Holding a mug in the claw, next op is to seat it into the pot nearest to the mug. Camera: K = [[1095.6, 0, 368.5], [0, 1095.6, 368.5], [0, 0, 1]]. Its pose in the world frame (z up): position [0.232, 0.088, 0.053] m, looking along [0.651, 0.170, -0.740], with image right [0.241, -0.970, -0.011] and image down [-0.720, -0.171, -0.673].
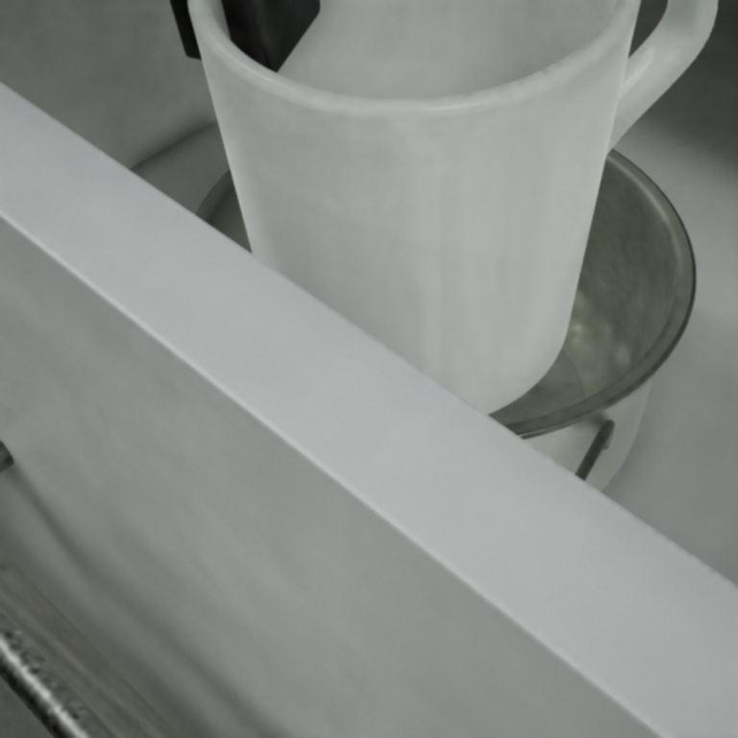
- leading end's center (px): (419, 306)
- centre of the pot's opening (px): (437, 244)
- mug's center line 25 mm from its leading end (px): (417, 225)
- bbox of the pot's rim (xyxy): [199, 107, 678, 427]
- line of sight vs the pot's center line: 49°
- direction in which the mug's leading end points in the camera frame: [0.05, 0.61, 0.79]
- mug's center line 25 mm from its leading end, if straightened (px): (422, 218)
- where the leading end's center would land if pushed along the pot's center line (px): (418, 323)
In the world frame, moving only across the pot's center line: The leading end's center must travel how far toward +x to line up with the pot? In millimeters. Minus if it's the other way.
26.9
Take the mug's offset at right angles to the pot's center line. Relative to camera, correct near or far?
Far
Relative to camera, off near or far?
Near
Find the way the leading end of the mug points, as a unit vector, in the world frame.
[0.09, -0.02, -1.00]
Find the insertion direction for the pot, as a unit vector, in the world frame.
[0.00, 0.00, -1.00]
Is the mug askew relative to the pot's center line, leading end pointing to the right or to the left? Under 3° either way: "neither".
neither
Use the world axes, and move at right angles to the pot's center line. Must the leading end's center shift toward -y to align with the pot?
no
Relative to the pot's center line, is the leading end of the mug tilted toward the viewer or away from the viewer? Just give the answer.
away
